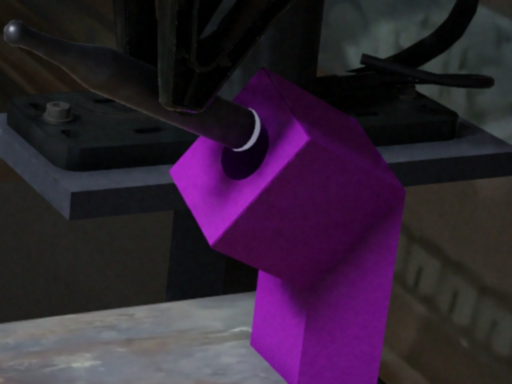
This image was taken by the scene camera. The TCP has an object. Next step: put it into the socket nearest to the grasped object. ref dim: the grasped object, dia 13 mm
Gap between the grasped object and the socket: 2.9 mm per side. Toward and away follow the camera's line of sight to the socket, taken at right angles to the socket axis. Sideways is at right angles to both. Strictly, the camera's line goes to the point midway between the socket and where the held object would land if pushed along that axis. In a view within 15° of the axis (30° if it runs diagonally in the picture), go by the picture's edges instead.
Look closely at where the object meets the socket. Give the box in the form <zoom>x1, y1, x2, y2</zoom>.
<zoom>90, 20, 320, 250</zoom>
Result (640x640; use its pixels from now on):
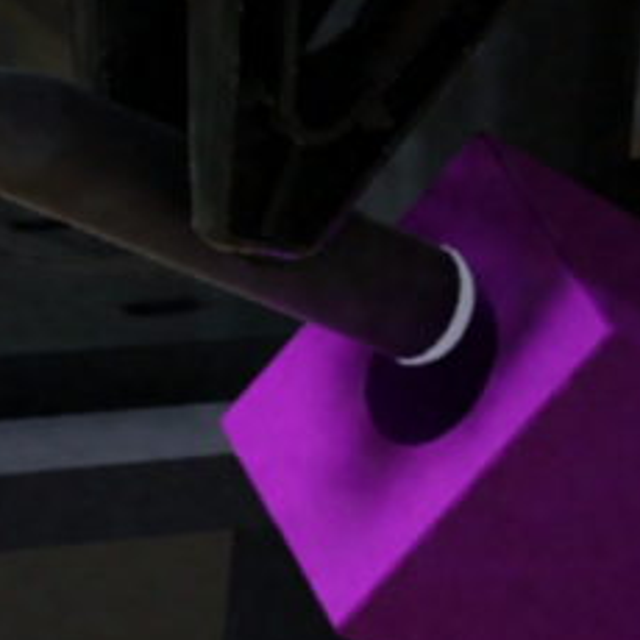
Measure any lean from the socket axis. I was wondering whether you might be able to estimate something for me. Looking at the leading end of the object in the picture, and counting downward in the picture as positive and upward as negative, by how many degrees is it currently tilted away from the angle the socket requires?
-4°
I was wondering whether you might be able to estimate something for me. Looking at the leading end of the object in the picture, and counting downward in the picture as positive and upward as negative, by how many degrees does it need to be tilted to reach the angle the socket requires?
+4°
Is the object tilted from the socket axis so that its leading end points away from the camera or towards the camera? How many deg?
towards, 1°
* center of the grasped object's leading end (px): (441, 312)
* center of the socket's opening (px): (430, 362)
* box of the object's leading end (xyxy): [401, 258, 482, 366]
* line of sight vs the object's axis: 50°
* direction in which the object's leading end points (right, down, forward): [0.70, 0.28, 0.66]
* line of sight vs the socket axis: 48°
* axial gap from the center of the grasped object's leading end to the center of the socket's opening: 1.3 mm
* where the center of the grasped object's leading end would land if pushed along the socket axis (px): (449, 316)
